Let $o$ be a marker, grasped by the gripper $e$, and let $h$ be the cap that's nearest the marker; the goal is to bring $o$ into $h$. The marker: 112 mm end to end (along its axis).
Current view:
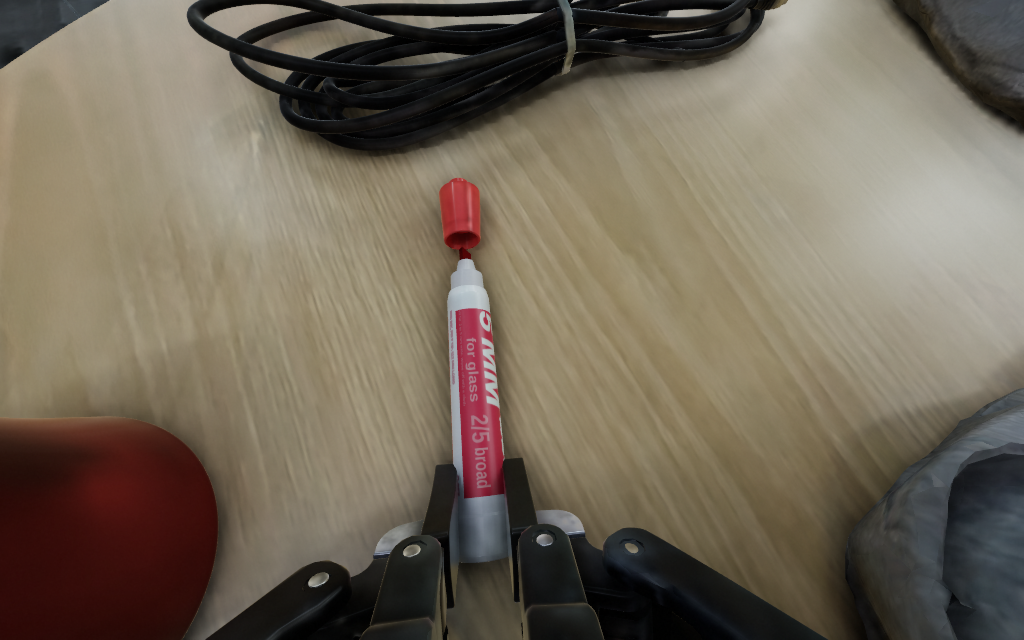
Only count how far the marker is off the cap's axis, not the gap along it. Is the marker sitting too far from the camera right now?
Yes

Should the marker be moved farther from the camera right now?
No
